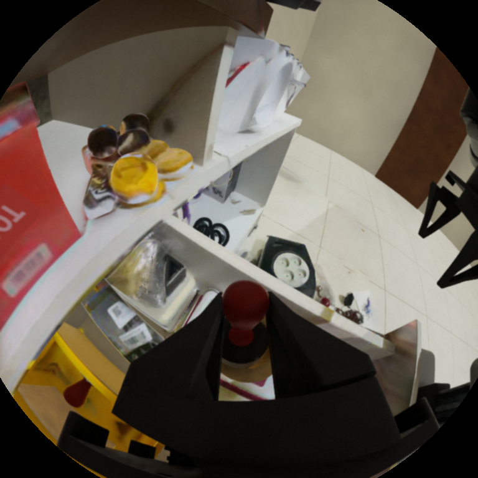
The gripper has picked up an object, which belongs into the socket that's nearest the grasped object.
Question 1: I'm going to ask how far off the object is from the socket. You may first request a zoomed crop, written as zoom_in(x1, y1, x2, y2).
zoom_in(130, 230, 290, 390)
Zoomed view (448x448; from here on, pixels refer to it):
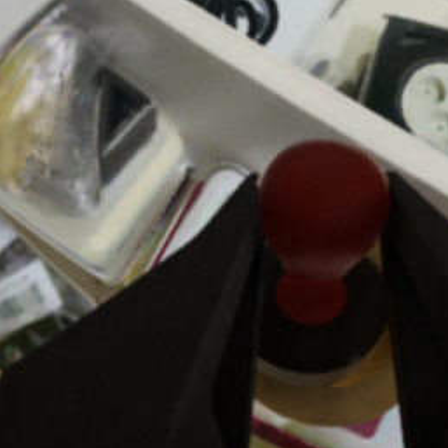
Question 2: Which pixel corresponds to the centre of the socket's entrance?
(333, 314)
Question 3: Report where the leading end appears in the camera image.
(308, 317)
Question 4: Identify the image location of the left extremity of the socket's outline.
(258, 312)
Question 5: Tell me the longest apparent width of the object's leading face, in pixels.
151
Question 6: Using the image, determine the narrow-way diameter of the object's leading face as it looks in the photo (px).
131
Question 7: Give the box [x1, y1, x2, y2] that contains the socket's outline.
[259, 245, 404, 386]
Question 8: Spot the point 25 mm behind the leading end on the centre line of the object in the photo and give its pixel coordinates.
(313, 280)
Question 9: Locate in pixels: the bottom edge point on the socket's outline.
(334, 387)
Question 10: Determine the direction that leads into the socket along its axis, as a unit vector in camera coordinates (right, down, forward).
[-0.21, 0.63, 0.74]
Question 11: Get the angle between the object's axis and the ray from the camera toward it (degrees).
23
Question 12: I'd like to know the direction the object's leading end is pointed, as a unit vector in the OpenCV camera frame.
[-0.05, 0.82, 0.58]
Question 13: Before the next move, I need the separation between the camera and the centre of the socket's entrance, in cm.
17.4 cm
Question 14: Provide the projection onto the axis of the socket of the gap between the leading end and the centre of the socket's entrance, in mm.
8.9
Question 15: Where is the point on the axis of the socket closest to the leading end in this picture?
(341, 310)
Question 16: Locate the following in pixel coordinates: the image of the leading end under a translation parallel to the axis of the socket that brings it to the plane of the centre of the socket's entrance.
(301, 321)
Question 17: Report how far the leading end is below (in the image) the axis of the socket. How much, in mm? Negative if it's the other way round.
2.5
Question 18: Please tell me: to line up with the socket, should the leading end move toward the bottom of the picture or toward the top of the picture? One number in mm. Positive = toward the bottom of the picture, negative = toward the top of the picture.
-2.5
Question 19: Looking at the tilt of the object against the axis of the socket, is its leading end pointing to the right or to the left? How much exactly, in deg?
9° right
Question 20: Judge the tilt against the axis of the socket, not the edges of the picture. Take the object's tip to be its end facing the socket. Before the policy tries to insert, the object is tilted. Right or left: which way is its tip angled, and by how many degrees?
Right, 9 degrees
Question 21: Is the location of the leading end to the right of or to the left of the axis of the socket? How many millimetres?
10.2 mm left
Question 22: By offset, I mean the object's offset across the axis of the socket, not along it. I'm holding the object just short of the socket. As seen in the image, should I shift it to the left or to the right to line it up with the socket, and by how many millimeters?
To the right, 10.2 mm
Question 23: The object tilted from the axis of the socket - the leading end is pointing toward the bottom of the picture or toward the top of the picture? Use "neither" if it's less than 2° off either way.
down
